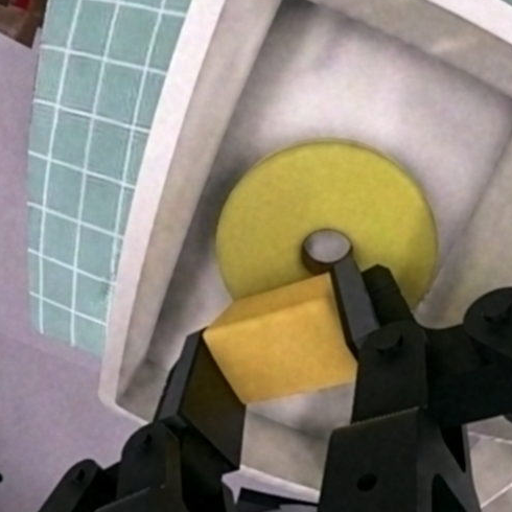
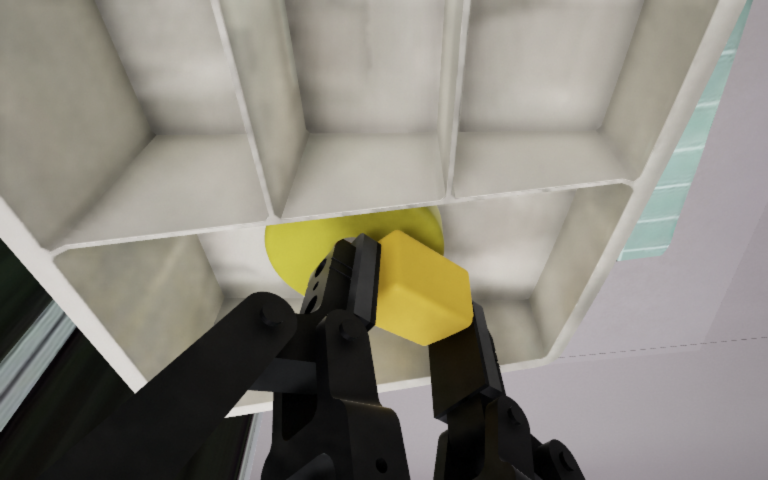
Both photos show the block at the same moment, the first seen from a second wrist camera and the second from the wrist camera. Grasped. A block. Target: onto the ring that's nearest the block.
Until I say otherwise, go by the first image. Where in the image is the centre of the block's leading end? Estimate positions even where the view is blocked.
(298,321)

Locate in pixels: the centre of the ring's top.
(326,257)

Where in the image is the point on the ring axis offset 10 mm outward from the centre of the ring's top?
(326,271)

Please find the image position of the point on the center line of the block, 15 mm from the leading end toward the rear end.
(285,345)

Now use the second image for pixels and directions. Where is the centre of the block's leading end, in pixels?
(411,263)

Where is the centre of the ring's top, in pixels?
(354,256)

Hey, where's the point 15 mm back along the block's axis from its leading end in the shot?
(411,301)

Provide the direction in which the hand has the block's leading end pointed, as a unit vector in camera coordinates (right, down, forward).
[0.03, -0.79, 0.62]

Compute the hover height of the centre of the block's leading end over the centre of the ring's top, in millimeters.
4

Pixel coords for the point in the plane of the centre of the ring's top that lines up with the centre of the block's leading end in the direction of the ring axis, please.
(410,256)

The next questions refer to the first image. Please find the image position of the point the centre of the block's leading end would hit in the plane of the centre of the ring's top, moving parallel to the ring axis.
(299,315)

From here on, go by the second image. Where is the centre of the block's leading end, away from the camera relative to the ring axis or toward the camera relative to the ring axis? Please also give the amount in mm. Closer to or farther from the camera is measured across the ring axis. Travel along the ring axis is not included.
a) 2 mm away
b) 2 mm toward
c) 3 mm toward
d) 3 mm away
b

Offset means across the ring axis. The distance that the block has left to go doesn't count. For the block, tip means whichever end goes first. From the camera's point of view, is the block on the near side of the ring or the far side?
The near side.

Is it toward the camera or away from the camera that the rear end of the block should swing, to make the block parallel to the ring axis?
toward

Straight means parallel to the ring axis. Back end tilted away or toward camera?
away

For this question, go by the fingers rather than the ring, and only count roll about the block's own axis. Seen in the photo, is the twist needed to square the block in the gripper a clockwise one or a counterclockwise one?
It's a counterclockwise twist.

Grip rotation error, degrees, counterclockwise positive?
-6°
